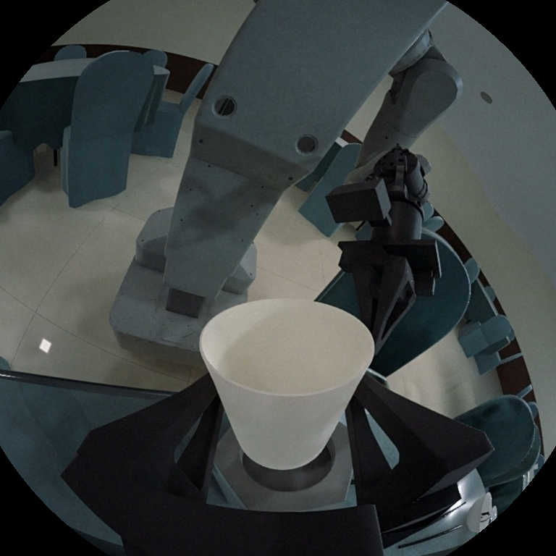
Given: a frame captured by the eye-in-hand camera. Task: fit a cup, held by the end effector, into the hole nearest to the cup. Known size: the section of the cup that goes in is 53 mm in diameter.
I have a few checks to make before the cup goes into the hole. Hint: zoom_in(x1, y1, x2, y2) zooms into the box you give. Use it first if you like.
zoom_in(150, 310, 390, 550)
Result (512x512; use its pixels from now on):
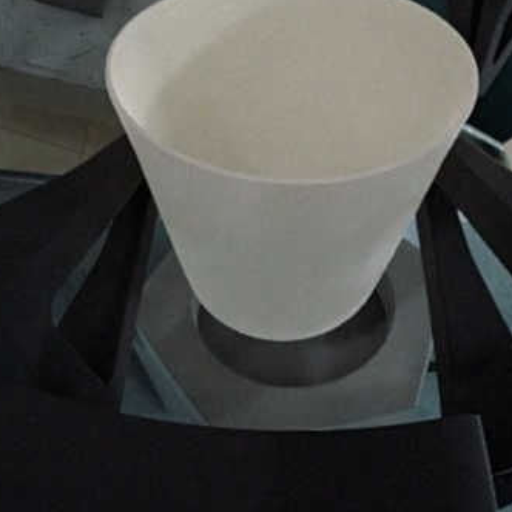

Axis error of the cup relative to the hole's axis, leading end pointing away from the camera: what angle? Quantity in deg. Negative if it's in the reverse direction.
0

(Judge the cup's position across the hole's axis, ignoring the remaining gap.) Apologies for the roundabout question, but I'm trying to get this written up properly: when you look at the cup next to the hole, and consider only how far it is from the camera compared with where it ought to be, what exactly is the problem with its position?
It's too far from the camera

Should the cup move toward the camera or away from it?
toward

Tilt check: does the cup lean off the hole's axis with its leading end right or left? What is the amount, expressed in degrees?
0°

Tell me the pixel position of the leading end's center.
(282, 264)

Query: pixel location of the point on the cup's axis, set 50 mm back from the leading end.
(289, 135)

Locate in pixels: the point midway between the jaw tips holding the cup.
(287, 139)

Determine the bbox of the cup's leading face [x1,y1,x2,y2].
[190, 200, 372, 342]

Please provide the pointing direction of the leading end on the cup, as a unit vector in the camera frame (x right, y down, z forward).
[-0.02, 0.95, 0.30]

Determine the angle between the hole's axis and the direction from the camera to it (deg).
28°

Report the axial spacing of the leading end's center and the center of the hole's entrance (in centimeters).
1.6 cm
